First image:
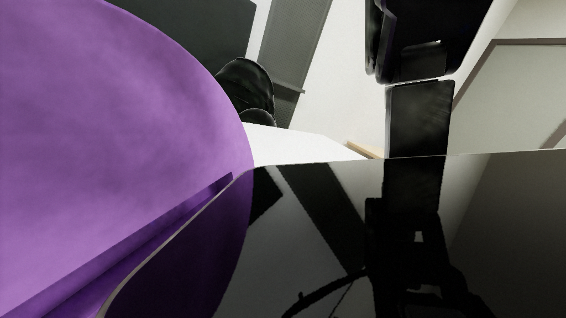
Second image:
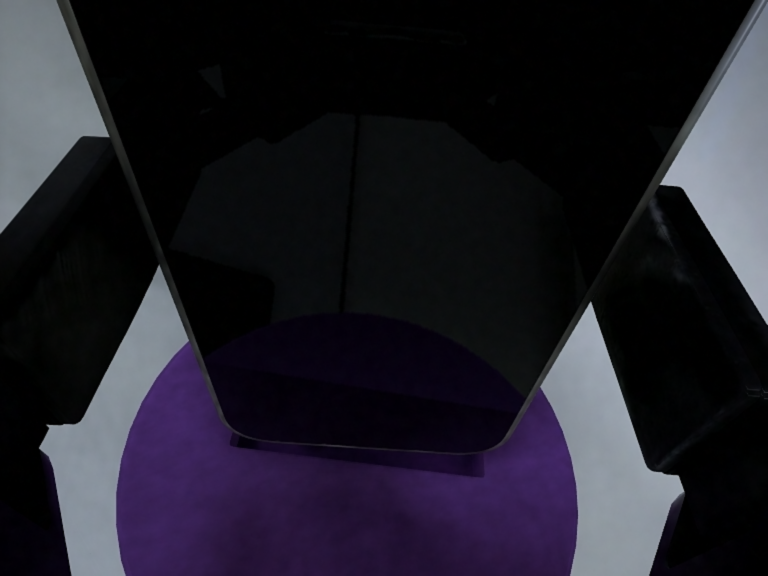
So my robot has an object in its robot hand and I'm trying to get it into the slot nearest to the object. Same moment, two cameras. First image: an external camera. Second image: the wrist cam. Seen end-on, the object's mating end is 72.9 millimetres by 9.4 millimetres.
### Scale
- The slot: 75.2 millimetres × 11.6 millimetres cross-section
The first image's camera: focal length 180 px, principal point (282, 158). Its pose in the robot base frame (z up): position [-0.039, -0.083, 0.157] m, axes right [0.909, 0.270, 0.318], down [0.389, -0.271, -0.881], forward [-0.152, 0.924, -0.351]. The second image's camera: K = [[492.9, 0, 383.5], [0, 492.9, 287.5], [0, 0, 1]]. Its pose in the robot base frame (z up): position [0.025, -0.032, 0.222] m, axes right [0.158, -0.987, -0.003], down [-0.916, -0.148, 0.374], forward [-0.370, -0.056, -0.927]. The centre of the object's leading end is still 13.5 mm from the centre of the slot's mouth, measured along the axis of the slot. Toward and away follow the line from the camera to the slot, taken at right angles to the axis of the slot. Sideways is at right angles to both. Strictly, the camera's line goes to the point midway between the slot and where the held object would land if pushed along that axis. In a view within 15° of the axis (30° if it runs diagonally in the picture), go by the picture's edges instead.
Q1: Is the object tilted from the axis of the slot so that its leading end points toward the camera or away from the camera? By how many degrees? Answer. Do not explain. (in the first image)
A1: toward, 3°
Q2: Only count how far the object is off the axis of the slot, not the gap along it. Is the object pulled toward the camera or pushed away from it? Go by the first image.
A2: pulled
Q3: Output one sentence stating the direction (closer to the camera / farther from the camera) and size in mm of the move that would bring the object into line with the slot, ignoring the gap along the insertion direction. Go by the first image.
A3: Move it 2 mm farther from the camera.
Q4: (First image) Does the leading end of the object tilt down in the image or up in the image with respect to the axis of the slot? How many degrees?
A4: down, 2°
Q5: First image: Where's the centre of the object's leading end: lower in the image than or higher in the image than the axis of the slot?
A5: higher
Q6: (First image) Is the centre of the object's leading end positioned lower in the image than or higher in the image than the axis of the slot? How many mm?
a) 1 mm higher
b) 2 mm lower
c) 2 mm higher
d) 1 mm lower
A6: c
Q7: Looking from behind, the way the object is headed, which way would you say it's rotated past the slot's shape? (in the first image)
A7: Counterclockwise.
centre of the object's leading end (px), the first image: (207, 216)
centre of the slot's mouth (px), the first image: (178, 222)
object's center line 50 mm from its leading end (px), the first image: (374, 218)
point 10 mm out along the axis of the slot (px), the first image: (201, 224)
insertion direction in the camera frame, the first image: [-0.96, 0.04, 0.29]
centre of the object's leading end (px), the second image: (364, 433)
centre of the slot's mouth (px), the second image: (360, 443)
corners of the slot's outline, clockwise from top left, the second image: (239, 409), (482, 440), (484, 478), (228, 446)
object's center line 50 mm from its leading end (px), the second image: (374, 321)
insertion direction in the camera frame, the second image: [-0.14, 0.65, 0.74]
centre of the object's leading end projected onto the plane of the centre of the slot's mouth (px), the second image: (359, 453)
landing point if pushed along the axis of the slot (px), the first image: (175, 214)
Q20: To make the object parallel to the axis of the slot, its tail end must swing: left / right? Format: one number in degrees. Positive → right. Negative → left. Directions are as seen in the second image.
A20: 4
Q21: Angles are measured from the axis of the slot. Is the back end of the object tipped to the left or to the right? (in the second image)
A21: left
